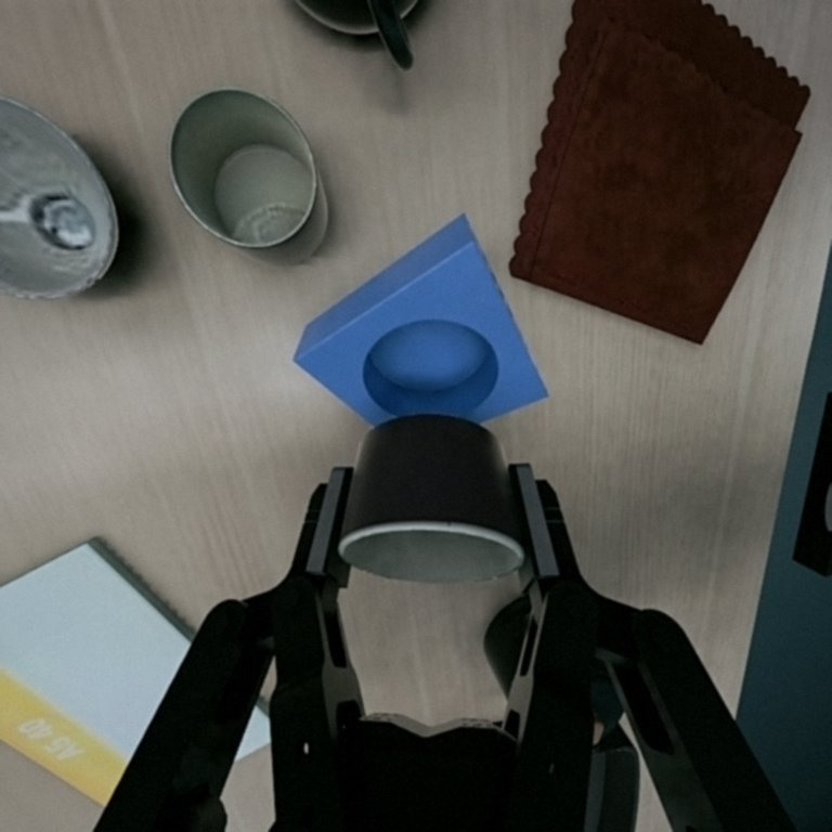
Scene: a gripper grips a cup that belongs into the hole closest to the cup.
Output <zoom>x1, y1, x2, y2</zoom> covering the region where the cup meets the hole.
<zoom>270, 270, 630, 630</zoom>
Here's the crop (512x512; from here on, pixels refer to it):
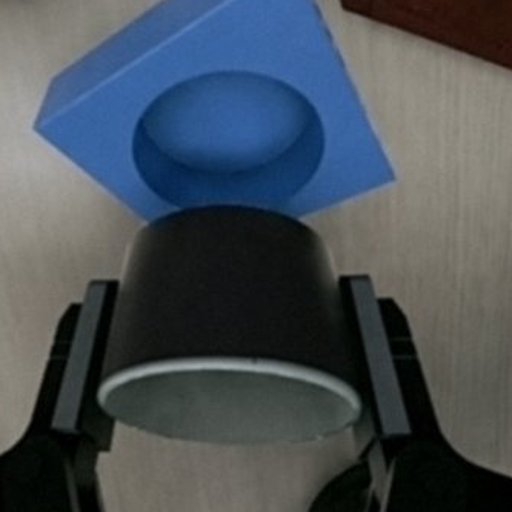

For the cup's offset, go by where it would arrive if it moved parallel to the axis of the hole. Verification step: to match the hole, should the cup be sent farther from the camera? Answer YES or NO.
NO

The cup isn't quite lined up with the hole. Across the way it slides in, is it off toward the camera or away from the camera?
away

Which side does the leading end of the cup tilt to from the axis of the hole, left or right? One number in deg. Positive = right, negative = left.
+3

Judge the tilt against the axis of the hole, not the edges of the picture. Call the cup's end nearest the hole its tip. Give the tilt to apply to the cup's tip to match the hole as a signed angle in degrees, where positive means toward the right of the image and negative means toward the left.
-3°
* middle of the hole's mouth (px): [228, 155]
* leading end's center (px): [228, 263]
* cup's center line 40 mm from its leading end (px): [225, 412]
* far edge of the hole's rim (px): [231, 216]
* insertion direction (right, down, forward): [-0.01, -0.76, 0.66]
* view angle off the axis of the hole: 42 degrees
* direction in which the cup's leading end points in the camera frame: [0.05, -0.76, 0.65]
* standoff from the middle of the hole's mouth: 35.4 mm
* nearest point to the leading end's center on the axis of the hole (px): [233, 244]
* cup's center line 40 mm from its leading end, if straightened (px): [235, 412]
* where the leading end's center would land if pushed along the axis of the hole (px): [223, 175]
